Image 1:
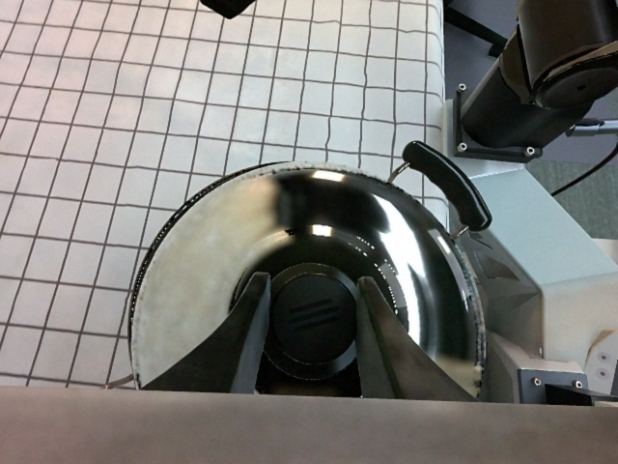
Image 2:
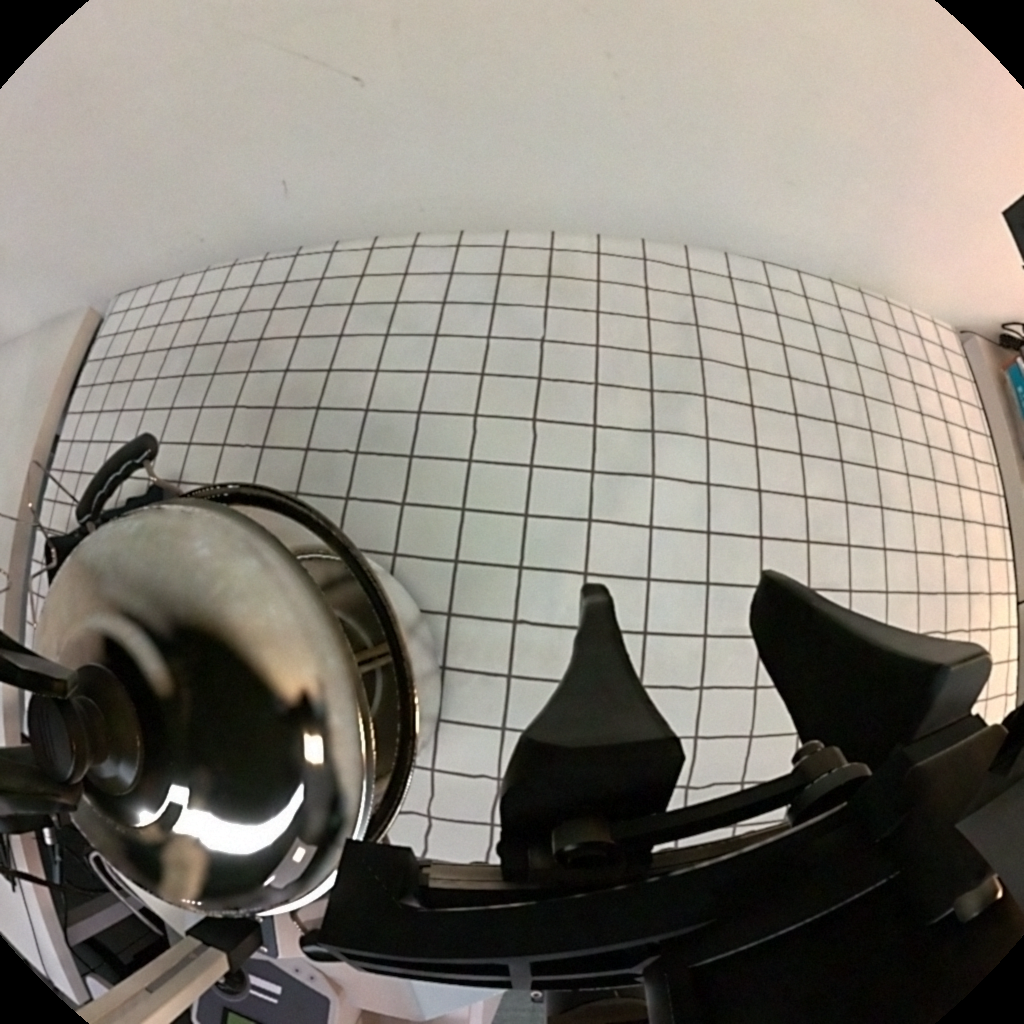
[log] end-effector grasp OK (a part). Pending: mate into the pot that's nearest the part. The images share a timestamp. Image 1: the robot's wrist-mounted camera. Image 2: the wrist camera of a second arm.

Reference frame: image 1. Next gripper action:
Shift the part 12.2 mm left and 7.9 mm up in the image. Then guide it straight in.
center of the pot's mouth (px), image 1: (291, 308)
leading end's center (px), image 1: (309, 320)
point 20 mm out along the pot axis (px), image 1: (290, 307)
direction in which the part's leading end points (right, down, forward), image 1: [-0.02, 0.28, 0.96]
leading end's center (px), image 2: (171, 717)
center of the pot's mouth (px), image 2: (212, 692)
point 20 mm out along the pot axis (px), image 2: (188, 695)
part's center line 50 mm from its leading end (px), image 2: (97, 729)
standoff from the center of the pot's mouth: 25.3 mm
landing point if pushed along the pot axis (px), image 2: (202, 711)
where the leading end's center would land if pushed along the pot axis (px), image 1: (309, 320)
